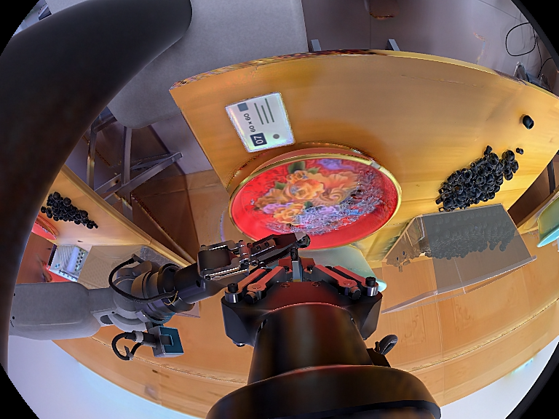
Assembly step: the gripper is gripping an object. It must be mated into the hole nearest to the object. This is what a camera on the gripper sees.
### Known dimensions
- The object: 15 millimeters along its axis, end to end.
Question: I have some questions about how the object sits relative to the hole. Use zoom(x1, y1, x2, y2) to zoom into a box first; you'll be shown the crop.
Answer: zoom(240, 210, 340, 310)
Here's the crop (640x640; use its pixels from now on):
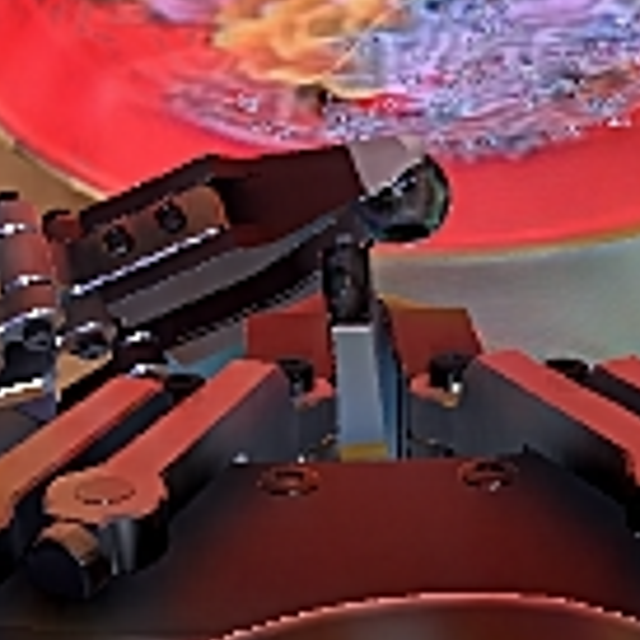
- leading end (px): (344, 236)
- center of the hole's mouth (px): (403, 232)
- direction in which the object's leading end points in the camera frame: [-0.03, -0.94, 0.33]
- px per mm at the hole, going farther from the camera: 2.1
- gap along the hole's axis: 7.1 mm
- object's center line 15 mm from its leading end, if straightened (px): (347, 322)
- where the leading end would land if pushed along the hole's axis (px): (343, 197)

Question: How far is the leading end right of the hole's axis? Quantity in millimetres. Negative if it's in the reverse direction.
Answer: -10.1

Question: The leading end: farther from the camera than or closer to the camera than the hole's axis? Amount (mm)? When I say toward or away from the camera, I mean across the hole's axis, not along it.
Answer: Can't tell exactly from this view: somewhere between 19.0 mm closer and 9.0 mm closer. A closer look or another angle would help.

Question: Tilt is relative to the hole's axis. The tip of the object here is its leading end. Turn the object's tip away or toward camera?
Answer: away

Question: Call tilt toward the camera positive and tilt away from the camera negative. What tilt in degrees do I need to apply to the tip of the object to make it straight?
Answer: -13°
